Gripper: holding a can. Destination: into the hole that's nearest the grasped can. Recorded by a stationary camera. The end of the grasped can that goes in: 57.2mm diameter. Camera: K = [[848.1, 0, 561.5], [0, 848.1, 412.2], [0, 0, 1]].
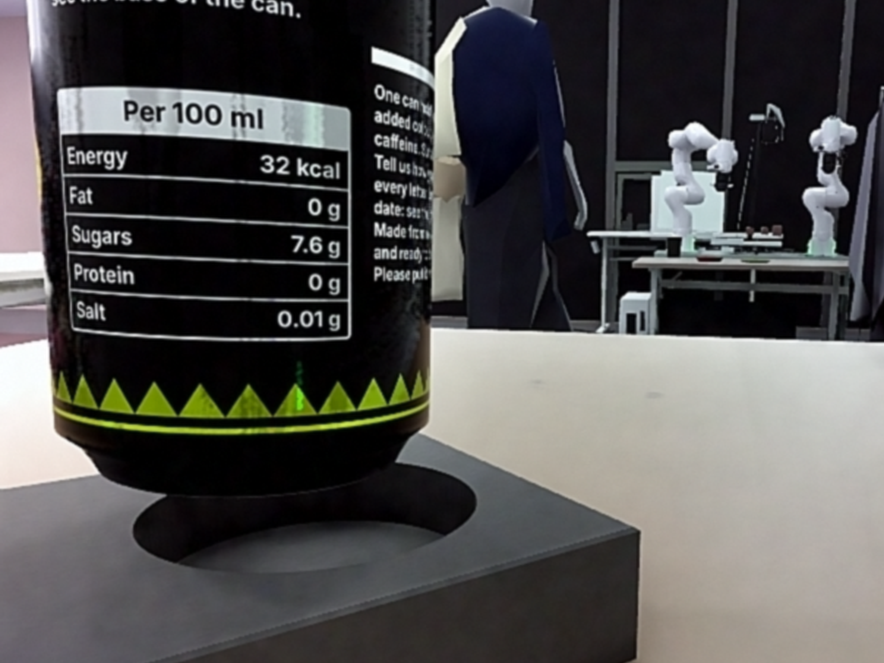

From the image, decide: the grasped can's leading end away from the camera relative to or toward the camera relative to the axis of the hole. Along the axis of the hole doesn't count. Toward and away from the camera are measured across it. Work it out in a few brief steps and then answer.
Lower end at [255, 460], hole at [313, 505]
Gap along the axis ≈ 10.8 mm
Pushed straight in, it lands at [260, 521]
Its miss has a component of 10.2 px toward the camera
Scale that way ≈ 1.88 px/mm
Offset = 10.2 / 1.88 = 5.4 mm
So: toward
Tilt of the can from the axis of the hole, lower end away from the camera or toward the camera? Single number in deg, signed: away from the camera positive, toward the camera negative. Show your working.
If it were straight, the can would be seen about 74° from end-on
It's seen about 76° from end-on
Its tail end leans 76 - 74 = 2° away from the camera, so its lower end points toward the camera
So: -2
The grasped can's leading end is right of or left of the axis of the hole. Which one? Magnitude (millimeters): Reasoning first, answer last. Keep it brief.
Lower end at [255, 460], hole at [313, 505]
Gap along the axis ≈ 10.8 mm
Pushed straight in, it lands at [260, 521]
Its miss has a component of 54.1 px left
Scale that way ≈ 6.02 px/mm
Offset = 54.1 / 6.02 = 9.0 mm
So: left, 9.0 mm
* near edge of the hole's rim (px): [323, 569]
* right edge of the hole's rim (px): [472, 490]
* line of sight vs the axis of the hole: 71 degrees
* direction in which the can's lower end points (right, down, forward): [-0.04, 0.98, 0.18]
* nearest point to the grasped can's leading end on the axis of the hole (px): [310, 447]
